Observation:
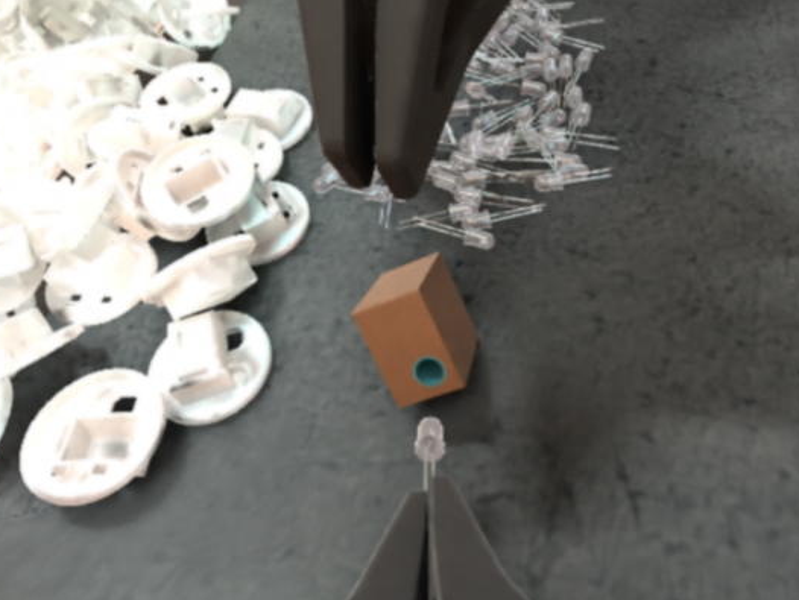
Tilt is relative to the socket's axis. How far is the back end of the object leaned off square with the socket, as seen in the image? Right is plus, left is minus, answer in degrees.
9.1°
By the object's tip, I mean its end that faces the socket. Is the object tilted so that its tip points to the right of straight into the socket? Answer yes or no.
no
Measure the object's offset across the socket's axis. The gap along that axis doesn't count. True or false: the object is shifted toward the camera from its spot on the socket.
False
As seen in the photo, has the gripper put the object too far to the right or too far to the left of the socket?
It has put it too far to the right.
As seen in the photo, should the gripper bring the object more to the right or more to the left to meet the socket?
It should bring it more to the left.
